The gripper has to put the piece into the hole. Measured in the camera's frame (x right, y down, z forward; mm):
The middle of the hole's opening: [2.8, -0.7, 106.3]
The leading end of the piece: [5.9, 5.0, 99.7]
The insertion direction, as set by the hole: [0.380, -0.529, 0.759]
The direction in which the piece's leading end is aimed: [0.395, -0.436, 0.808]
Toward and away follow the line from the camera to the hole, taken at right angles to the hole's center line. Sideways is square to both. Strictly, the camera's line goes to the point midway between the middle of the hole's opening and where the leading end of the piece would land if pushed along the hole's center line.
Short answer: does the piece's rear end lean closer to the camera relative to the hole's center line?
yes
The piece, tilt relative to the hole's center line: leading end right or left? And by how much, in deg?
3.4° right
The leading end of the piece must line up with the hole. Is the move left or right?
left
